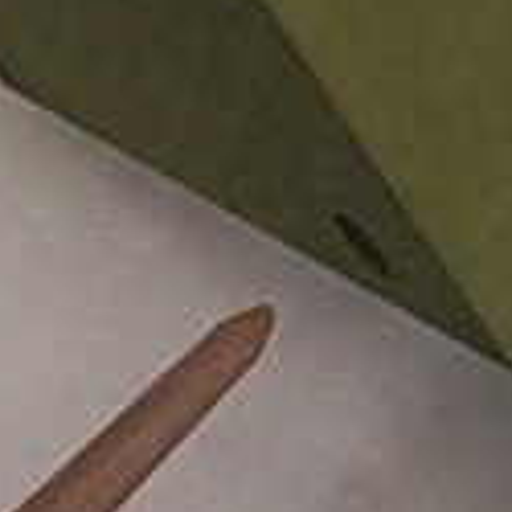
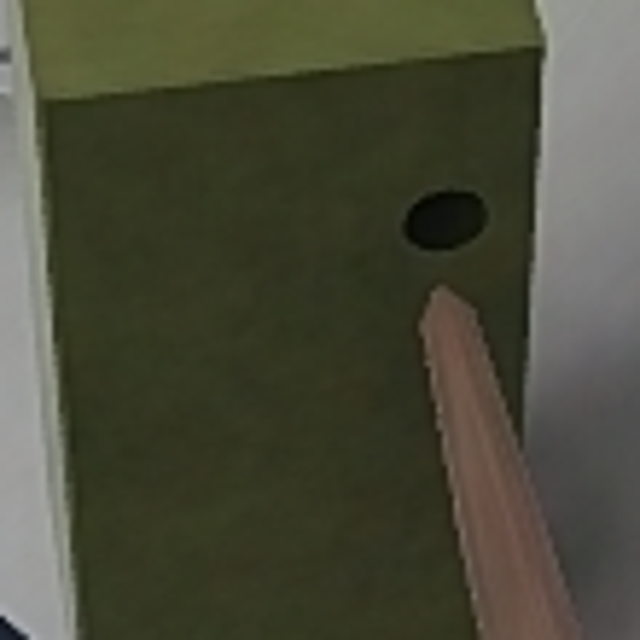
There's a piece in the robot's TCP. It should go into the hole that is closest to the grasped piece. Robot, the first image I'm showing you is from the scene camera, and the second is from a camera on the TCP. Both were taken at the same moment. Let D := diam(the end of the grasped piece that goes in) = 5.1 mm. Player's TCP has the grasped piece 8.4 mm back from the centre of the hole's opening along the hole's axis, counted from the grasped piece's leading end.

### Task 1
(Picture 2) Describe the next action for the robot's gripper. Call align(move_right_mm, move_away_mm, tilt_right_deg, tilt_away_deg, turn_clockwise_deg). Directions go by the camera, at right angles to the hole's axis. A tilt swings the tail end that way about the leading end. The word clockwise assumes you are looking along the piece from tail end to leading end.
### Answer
align(1.6, 1.8, 0, 12, 0)
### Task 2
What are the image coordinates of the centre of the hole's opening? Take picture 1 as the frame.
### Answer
(365, 247)
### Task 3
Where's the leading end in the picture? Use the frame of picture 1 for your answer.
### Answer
(269, 310)
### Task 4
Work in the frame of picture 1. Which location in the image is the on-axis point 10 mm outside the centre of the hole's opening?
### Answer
(256, 340)
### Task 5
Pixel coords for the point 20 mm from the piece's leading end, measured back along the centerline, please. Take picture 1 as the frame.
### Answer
(74, 504)
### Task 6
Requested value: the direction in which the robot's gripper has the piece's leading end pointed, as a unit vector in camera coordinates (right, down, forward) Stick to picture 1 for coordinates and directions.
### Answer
[0.68, -0.64, 0.36]
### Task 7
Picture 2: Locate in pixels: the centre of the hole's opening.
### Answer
(445, 220)
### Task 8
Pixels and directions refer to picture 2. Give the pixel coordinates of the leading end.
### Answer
(441, 295)
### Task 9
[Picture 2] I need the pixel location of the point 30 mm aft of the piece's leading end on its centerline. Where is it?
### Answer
(513, 572)
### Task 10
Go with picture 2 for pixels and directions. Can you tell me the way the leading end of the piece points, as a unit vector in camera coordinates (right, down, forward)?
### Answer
[-0.11, -0.50, 0.86]
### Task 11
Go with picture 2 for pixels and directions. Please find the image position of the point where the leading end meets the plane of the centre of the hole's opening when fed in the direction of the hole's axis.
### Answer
(419, 209)
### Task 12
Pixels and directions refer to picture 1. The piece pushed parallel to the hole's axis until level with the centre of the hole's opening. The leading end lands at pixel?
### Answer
(360, 232)
